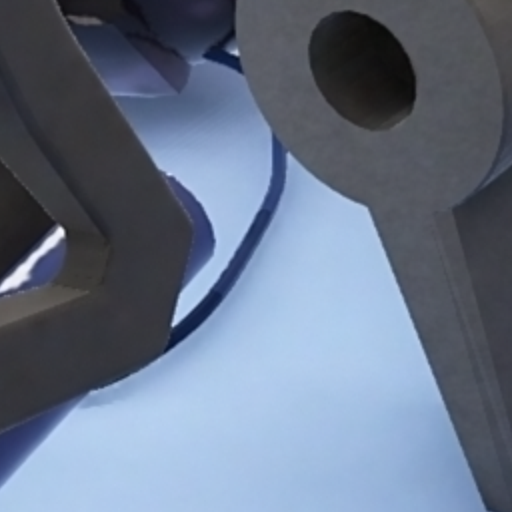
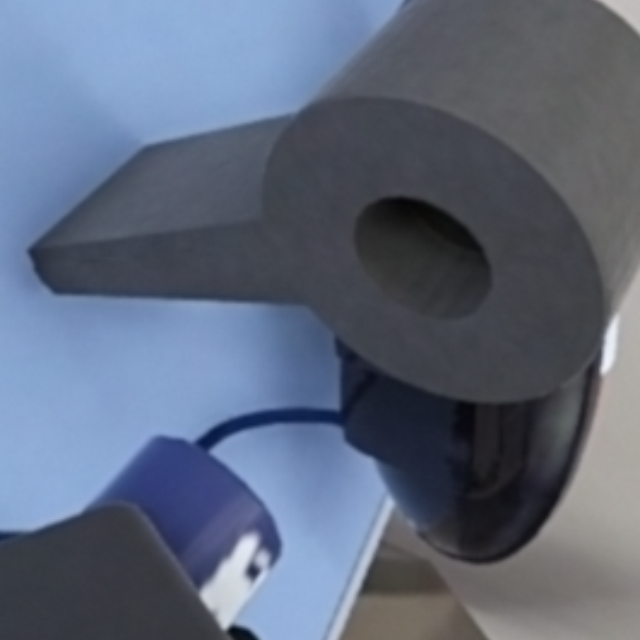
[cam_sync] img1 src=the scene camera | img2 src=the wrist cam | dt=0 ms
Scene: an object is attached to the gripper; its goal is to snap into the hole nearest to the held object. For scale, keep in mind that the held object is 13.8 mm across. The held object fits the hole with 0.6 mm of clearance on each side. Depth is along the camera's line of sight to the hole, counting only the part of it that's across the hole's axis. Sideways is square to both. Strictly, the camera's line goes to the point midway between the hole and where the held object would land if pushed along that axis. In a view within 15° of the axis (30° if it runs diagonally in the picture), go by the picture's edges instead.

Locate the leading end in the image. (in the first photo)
(167,209)
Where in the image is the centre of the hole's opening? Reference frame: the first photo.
(361,71)
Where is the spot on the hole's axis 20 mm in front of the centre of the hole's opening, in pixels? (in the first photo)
(250,147)
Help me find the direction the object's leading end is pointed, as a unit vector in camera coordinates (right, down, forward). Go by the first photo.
[0.59, -0.59, 0.55]
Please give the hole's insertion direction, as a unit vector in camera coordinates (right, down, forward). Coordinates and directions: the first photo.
[0.69, -0.46, 0.55]
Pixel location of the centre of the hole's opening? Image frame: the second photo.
(421,259)
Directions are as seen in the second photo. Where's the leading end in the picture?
(223,484)
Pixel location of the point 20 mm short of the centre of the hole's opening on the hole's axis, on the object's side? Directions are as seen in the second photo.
(320,397)
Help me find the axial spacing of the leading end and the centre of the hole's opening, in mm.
32 mm
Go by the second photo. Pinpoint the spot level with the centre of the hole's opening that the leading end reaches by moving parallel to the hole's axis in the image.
(404,244)
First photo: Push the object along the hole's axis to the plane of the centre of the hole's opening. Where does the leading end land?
(352,81)
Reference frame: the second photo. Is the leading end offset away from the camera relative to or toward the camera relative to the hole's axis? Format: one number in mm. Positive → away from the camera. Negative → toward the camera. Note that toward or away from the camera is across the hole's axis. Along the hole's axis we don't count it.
0
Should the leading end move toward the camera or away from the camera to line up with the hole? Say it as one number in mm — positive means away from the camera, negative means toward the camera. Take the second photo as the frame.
0
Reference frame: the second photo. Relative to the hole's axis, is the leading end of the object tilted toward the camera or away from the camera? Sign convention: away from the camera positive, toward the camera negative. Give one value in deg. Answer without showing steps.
-9
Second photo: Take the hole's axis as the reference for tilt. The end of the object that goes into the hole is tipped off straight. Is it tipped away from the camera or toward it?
toward
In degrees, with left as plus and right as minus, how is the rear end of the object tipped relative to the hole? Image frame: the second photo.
+2°
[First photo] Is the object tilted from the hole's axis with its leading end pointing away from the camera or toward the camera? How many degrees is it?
0 degrees
